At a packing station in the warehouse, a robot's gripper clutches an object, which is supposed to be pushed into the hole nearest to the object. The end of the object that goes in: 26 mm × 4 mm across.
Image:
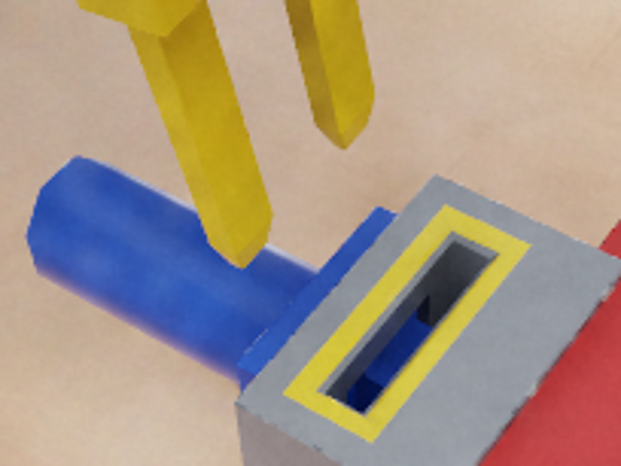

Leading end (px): (301, 194)
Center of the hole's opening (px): (410, 317)
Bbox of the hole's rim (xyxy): [315, 228, 499, 414]
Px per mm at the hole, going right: 8.7
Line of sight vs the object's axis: 47°
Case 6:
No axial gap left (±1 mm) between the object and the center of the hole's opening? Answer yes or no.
No
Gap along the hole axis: 11 mm
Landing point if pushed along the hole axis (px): (304, 261)
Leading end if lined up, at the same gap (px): (414, 251)
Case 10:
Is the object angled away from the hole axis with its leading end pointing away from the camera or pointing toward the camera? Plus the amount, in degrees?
0°
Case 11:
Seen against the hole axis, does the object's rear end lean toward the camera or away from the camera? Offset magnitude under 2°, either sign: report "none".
none
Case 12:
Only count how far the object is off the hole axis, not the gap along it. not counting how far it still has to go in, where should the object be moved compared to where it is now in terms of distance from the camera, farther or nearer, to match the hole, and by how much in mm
nearer, 8 mm
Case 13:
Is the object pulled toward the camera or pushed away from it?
pushed
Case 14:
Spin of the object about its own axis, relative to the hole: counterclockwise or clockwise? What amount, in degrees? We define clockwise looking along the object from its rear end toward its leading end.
Clockwise, 1°
